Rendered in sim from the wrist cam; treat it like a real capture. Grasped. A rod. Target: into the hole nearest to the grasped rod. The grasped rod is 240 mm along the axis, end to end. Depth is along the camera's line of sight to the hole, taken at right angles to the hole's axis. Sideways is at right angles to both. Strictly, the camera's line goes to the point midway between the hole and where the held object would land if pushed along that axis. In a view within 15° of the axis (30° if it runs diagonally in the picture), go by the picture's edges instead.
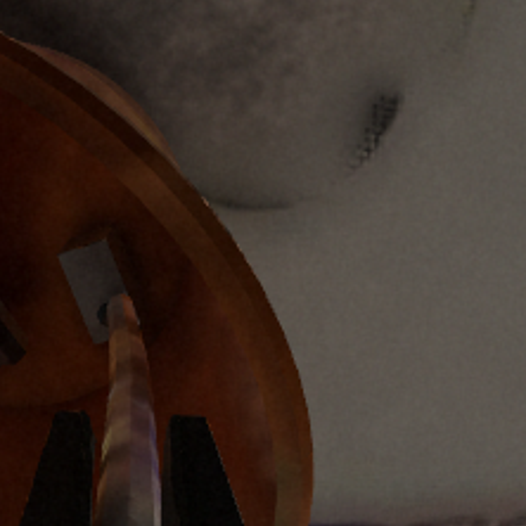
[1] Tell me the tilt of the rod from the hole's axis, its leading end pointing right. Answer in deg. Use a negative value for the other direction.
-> -4
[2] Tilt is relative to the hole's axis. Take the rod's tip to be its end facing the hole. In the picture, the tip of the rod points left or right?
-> left
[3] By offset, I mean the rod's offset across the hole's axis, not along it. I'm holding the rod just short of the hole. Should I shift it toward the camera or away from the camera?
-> I should shift it away from the camera.
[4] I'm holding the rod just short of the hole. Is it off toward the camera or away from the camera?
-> It's off toward the camera.
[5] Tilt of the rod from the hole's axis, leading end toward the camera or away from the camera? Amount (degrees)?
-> Away, 11 degrees
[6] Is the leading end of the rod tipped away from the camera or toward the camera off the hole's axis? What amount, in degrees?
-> Away, 11 degrees
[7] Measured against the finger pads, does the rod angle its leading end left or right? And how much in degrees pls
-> Right, 1 degree
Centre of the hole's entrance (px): (111, 315)
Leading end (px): (120, 306)
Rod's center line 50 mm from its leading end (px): (120, 334)
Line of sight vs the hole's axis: 22 degrees
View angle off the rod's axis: 10 degrees
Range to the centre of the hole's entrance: 32.0 cm
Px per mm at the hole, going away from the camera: 2.4
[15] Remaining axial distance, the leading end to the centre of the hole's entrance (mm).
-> Unclear from this far: probably 0 to 31 mm. A closer look would settle it.
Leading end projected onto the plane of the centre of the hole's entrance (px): (121, 303)
